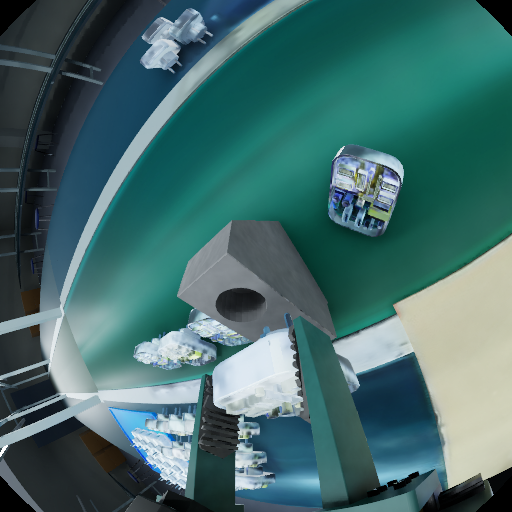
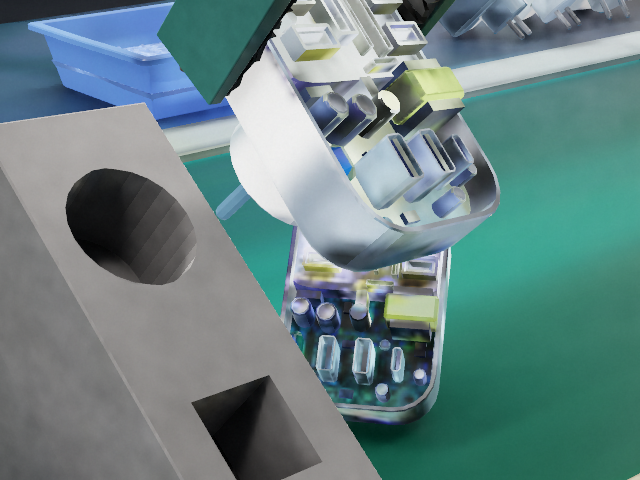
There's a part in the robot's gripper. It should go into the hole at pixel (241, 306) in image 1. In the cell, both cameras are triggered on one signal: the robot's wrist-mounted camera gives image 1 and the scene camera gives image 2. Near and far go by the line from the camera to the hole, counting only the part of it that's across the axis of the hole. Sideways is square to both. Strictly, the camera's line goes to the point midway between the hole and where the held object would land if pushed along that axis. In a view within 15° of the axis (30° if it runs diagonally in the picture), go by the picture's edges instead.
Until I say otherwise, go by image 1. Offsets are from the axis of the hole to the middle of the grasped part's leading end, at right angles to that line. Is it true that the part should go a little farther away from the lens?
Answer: Yes
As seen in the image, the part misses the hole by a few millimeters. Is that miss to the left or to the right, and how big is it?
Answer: To the right, 25 mm
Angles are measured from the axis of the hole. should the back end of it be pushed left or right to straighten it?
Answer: left
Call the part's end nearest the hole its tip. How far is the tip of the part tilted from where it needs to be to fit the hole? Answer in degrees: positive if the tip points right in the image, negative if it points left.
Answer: -6°
